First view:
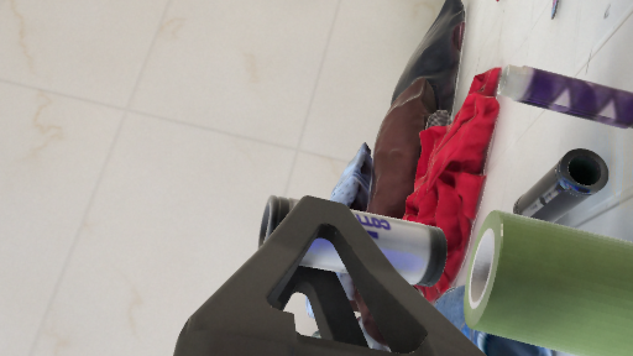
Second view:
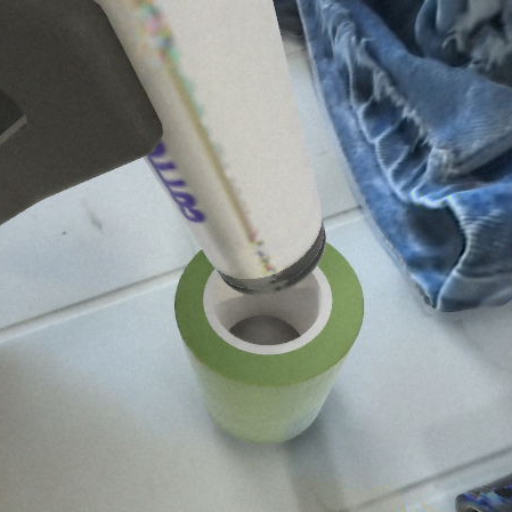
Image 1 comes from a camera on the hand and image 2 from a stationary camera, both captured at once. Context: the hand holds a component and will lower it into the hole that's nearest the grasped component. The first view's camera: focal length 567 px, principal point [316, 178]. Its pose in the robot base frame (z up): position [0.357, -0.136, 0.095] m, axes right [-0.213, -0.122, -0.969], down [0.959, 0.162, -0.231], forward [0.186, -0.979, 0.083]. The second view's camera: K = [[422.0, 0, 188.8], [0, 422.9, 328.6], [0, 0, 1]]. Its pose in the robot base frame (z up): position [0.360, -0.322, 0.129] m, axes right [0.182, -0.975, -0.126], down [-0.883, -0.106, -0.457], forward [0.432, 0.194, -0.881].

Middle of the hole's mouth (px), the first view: [481, 268]
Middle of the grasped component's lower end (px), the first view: [433, 257]
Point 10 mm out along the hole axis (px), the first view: [450, 260]
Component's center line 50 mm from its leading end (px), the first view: [286, 229]
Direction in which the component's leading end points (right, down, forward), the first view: [0.96, 0.20, 0.21]
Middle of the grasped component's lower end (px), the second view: [269, 249]
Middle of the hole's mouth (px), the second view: [266, 296]
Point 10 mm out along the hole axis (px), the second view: [268, 268]
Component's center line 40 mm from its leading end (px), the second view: [169, 17]
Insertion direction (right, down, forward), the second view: [0.13, 0.46, 0.88]
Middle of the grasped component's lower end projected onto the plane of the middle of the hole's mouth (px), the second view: [266, 295]
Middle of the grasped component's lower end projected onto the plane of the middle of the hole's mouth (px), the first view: [481, 268]

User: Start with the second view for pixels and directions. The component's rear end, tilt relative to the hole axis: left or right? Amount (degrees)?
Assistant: Left, 17°

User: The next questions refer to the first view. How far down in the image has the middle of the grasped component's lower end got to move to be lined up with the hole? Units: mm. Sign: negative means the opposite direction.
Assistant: -0.2
